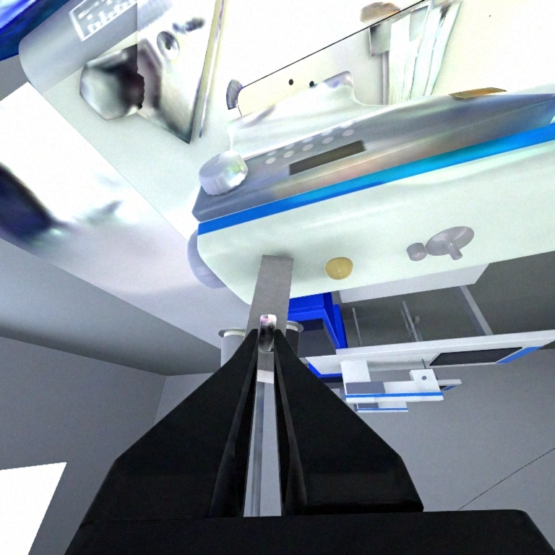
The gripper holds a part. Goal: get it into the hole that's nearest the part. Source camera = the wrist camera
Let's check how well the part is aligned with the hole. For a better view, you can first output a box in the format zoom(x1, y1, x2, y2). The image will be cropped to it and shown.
zoom(210, 290, 310, 390)
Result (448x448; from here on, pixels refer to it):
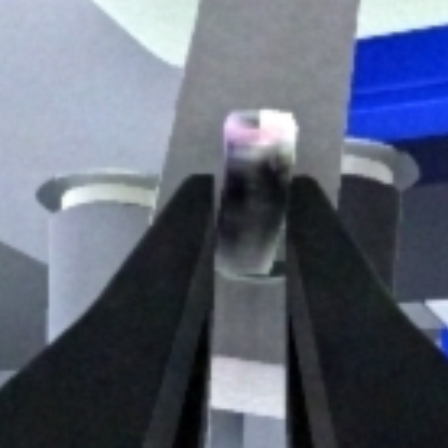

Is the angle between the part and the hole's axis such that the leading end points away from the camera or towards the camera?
towards

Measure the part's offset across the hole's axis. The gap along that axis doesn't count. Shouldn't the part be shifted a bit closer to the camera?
No

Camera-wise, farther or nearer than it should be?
Nearer
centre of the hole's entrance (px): (263, 251)
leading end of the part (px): (242, 258)
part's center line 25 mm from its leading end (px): (259, 133)
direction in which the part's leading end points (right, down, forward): [-0.11, 0.74, 0.66]
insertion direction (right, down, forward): [-0.07, 0.56, 0.83]
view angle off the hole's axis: 16.6°
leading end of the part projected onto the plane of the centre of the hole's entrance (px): (240, 291)
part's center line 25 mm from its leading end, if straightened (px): (247, 186)
